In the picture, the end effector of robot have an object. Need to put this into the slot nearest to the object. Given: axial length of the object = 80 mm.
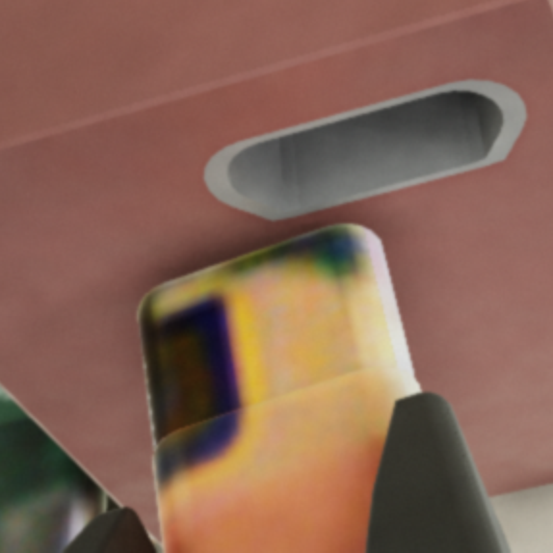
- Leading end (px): (260, 277)
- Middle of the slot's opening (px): (366, 153)
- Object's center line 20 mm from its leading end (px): (299, 488)
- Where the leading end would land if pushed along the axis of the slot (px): (258, 248)
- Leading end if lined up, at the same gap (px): (370, 182)
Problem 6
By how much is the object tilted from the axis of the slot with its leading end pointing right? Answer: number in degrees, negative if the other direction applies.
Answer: -5.4
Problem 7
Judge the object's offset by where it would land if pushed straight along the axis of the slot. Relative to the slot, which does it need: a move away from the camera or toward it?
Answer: toward
